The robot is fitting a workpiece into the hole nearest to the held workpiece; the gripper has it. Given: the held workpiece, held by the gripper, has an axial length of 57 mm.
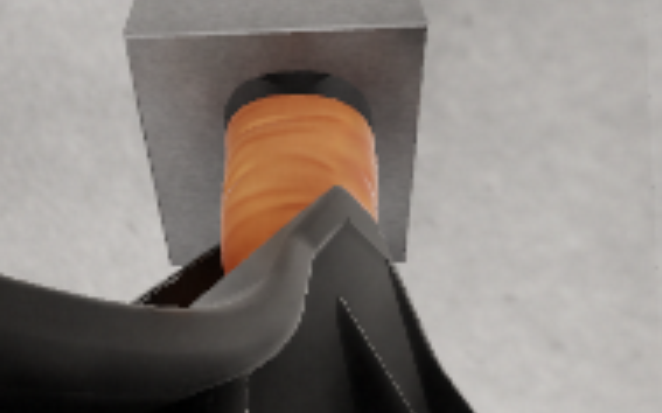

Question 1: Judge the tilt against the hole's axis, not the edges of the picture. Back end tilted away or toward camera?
toward
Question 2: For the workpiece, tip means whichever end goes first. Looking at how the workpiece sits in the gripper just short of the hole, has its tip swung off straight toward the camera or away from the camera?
Its tip has swung 4° away from the camera.
